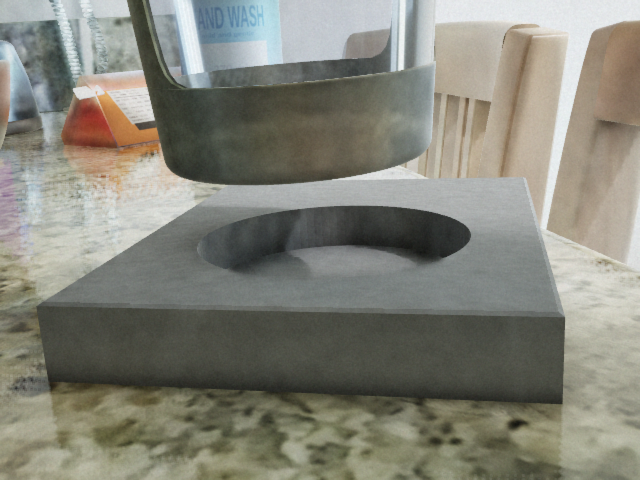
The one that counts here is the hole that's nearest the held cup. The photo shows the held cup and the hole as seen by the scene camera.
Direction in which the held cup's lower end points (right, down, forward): [0.08, 0.95, 0.29]
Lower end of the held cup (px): (299, 158)
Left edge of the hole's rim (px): (198, 243)
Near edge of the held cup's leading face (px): (298, 185)
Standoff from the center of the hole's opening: 21.0 mm
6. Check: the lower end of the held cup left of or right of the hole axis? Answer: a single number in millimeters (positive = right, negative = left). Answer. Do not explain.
-7.8
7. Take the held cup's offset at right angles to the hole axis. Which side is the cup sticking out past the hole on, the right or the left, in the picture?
left
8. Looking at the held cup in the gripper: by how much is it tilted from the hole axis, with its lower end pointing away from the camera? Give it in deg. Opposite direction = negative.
1
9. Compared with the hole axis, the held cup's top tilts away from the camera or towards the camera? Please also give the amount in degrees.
Towards, 1°
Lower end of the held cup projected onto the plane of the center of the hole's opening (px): (304, 235)
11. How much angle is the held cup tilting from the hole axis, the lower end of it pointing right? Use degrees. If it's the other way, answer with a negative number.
1
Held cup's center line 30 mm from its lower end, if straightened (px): (291, 39)
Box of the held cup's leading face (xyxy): [169, 135, 429, 188]
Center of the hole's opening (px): (333, 235)
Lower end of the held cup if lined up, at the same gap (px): (329, 157)
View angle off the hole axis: 75°
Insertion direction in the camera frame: [0.06, 0.96, 0.26]
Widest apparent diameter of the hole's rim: 273 px
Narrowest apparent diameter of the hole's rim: 72 px
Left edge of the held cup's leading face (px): (171, 168)
